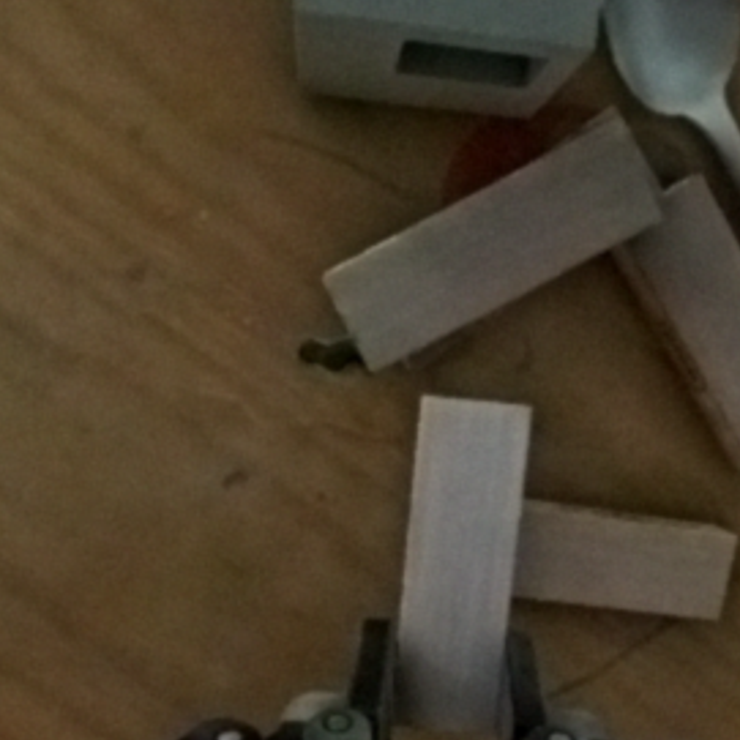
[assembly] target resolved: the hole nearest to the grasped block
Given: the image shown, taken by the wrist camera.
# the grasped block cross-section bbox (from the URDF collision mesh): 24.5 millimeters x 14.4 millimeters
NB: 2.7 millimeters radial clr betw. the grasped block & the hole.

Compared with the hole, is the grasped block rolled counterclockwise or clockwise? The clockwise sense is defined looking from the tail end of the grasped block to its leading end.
Counterclockwise
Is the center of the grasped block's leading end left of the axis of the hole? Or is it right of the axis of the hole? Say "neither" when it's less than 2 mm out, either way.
Right
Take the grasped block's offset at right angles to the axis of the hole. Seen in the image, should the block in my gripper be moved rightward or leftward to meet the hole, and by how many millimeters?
Leftward, 7.3 mm
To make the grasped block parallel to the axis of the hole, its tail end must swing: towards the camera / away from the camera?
Away
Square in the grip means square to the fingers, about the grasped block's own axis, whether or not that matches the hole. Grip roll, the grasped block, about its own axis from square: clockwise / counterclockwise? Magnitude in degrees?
Counterclockwise, 0.5°
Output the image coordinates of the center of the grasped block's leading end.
(476, 401)
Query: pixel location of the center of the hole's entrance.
(469, 65)
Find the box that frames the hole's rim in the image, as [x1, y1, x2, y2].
[394, 39, 550, 88]
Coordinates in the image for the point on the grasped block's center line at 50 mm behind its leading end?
(453, 615)
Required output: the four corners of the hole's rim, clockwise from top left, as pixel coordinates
(403, 39), (550, 58), (526, 88), (394, 72)
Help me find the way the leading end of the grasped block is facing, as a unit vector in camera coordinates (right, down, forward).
[0.10, -0.99, -0.12]
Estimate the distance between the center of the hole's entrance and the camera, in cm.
19.6 cm
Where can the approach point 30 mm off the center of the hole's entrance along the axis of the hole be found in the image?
(457, 215)
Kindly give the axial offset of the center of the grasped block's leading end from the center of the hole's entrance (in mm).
69.7 mm
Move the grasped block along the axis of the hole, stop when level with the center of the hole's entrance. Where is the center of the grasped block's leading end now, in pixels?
(503, 68)
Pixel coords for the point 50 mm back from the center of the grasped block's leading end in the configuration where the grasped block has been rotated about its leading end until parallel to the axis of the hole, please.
(458, 612)
